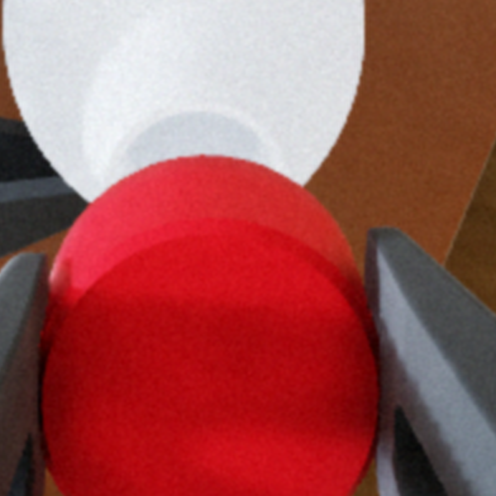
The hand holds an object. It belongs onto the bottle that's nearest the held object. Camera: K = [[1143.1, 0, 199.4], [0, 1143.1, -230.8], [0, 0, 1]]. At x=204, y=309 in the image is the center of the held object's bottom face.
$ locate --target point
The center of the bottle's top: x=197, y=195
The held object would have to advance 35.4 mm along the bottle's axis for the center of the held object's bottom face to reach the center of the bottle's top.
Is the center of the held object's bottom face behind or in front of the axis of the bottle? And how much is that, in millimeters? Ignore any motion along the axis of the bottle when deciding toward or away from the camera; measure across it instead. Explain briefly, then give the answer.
Leading end at x=204, y=309, bottle at x=197, y=195
Gap along the axis ≈ 35.4 mm
Pushed straight on, it lands at x=195, y=171
Its miss has a component of 23.6 px toward the viewer
Scale that way ≈ 7.63 px/mm
Offset = 23.6 / 7.63 = 3.1 mm
So: In front, 3.1 mm
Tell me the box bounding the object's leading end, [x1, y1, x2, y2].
[46, 153, 362, 464]
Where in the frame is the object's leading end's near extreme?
x=193, y=153
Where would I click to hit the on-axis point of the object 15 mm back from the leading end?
x=210, y=397
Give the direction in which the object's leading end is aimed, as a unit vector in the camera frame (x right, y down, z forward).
[-0.03, -0.03, 1.00]
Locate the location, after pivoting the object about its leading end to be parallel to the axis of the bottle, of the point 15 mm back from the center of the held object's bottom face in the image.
x=211, y=398
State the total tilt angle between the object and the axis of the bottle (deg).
0°
